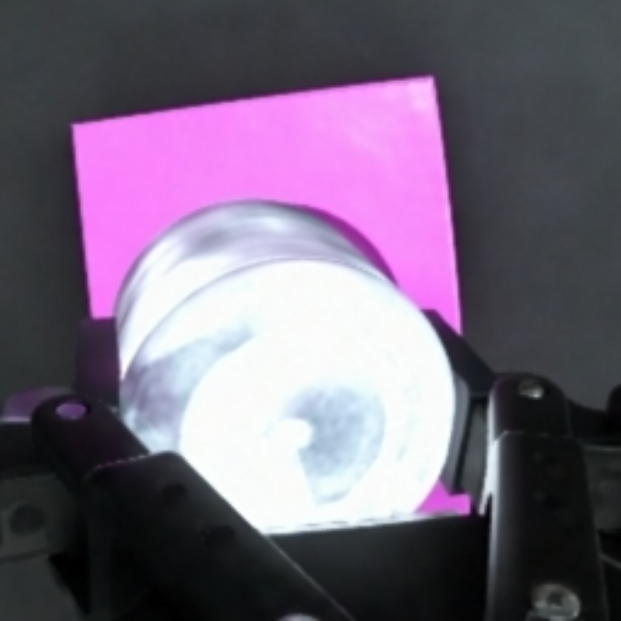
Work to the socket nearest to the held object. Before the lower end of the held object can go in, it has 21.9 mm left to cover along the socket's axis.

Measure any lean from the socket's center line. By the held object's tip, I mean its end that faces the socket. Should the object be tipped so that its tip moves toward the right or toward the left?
Its tip should move toward the right.
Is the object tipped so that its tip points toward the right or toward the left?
Its tip points toward the left.
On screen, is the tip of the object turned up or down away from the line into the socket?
up
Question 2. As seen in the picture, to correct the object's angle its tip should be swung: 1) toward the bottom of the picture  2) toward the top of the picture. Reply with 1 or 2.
1
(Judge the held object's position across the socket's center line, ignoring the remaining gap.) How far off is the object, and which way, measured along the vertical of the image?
2.2 mm toward the top
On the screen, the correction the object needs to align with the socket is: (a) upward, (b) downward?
(b) downward
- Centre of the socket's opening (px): (272, 339)
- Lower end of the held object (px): (238, 341)
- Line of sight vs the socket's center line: 10.6°
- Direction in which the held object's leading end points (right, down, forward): [-0.04, -0.24, 0.97]
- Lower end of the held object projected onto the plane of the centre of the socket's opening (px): (254, 329)
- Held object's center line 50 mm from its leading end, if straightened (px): (184, 380)
